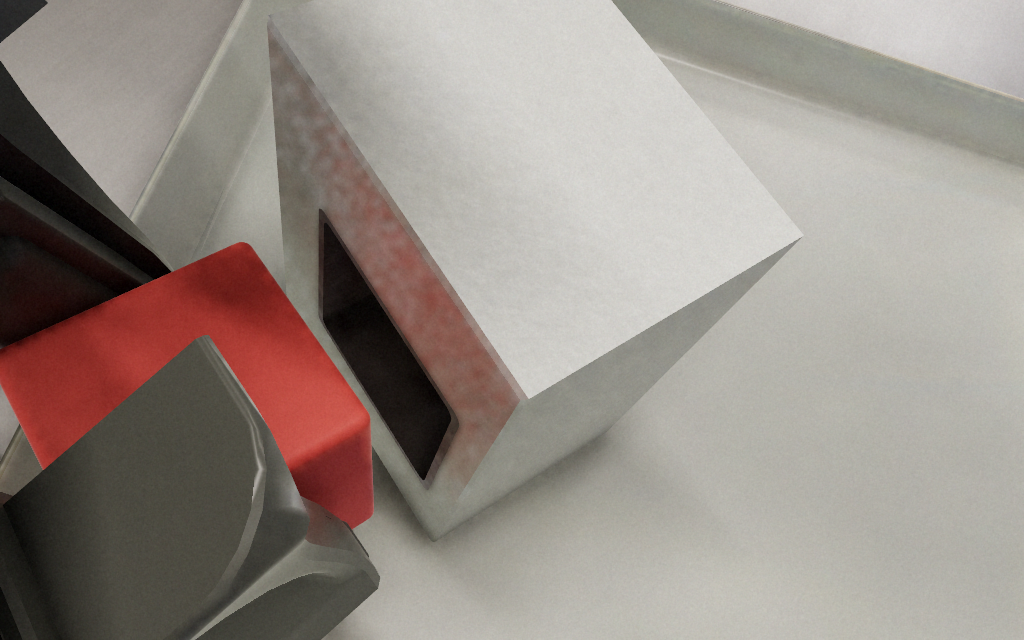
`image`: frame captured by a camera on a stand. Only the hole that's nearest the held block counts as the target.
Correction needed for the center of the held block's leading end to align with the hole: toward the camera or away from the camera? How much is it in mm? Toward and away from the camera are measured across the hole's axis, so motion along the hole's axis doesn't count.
away, 3.7 mm
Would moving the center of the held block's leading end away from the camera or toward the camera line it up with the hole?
away
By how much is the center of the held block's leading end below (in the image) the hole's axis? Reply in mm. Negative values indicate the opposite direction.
-1.5
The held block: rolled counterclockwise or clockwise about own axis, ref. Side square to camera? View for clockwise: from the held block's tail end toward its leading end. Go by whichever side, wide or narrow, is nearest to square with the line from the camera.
counterclockwise
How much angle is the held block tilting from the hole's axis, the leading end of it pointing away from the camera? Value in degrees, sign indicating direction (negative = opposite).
1
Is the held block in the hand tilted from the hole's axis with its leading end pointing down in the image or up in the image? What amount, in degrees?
up, 1 degree
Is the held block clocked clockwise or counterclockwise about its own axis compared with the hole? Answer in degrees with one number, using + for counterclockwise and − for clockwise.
9
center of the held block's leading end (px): (316, 384)
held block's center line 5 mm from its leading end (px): (287, 399)
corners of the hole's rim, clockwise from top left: (324, 218), (452, 416), (423, 482), (322, 321)
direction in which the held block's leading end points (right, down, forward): [0.80, -0.45, 0.40]
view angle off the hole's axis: 76 degrees
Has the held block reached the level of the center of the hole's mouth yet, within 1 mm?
no
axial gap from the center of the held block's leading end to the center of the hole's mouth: 11.3 mm
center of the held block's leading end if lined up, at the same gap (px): (317, 394)
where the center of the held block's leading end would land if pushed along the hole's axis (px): (378, 351)
